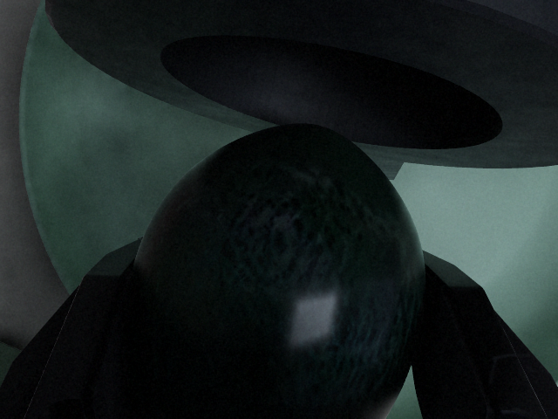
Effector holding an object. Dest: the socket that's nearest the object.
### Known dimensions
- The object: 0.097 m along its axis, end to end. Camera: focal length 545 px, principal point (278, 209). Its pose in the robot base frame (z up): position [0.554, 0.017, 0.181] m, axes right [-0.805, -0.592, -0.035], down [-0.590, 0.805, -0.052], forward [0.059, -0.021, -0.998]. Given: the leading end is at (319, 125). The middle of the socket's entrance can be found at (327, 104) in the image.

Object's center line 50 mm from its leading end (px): (259, 364)
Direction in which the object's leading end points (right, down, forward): [0.24, -0.96, -0.15]
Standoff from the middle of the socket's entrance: 1.9 mm
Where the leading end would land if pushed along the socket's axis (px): (321, 115)
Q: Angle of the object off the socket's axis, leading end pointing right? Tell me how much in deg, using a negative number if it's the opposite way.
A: 2
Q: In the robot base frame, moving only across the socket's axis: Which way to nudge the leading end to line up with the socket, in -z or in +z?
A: +z
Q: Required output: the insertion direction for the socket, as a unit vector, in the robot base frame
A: [0.41, -0.91, 0.00]
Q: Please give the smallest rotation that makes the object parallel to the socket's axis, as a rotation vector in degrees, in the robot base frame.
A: [10, 4, 2]
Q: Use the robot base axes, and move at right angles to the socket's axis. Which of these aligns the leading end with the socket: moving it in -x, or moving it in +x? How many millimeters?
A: -x, 0.6 mm
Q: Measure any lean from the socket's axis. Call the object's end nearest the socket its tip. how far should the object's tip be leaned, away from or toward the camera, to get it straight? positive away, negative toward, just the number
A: +11°
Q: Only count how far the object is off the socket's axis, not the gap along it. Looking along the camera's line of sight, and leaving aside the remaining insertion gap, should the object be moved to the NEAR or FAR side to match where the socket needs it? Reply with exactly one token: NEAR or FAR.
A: NEAR
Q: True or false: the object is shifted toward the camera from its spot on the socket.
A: False
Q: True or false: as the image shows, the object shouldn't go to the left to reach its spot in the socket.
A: True
